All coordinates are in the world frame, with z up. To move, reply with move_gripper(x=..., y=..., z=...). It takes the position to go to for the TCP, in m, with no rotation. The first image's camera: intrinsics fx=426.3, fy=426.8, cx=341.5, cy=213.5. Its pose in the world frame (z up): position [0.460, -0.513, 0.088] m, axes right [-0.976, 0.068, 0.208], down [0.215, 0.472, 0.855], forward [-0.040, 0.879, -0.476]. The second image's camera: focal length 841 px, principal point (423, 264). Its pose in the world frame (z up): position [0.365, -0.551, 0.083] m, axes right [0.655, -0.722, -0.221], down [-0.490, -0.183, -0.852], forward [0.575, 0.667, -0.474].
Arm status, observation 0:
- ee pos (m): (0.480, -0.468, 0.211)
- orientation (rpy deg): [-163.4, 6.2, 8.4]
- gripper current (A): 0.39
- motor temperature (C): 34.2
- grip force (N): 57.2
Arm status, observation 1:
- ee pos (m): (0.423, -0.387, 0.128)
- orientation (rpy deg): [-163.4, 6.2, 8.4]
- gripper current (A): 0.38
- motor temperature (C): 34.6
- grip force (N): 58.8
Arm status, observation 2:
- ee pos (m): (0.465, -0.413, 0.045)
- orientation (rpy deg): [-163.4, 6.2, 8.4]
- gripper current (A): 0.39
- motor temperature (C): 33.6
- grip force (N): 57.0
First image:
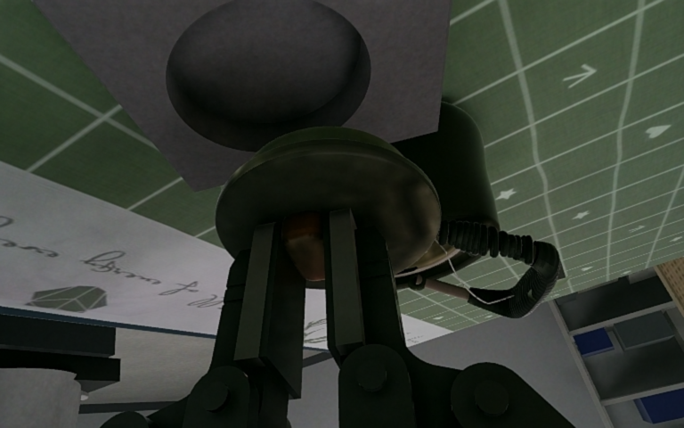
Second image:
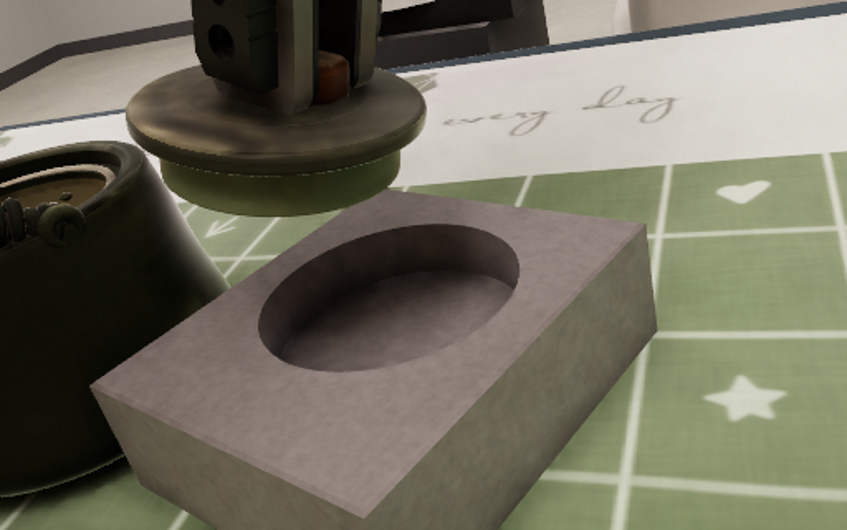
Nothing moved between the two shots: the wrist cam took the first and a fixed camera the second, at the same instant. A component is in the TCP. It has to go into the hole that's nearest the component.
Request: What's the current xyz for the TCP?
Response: (0.465, -0.413, 0.045)
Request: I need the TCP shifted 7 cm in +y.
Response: move_gripper(x=0.465, y=-0.343, z=0.045)
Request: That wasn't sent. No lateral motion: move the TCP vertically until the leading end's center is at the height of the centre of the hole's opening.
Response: move_gripper(x=0.465, y=-0.413, z=0.011)
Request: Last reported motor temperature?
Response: 33.6 C
